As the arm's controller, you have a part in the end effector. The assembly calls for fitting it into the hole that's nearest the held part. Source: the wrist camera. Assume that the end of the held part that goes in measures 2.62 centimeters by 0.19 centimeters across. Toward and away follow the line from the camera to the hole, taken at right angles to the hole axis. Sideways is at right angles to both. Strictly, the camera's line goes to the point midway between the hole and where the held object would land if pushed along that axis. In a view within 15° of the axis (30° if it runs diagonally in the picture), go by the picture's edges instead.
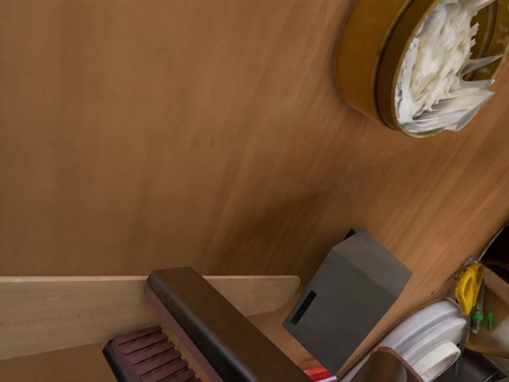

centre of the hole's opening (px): [303, 308]
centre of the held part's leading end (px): [293, 292]
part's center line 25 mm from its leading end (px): [273, 294]
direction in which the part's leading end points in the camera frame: [0.55, 0.22, 0.81]
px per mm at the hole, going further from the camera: 1.3
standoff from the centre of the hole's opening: 1.9 mm
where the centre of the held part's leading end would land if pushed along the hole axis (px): [295, 291]
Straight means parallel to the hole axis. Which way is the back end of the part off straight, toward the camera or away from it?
Toward the camera, by 12°.
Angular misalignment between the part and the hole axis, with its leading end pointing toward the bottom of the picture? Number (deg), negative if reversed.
12
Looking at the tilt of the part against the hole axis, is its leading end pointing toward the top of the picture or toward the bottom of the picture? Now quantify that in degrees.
down, 12°
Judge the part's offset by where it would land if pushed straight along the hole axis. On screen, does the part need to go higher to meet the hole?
No
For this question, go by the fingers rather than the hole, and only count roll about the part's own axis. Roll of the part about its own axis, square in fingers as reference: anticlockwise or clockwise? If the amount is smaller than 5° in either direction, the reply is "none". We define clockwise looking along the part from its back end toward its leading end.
none
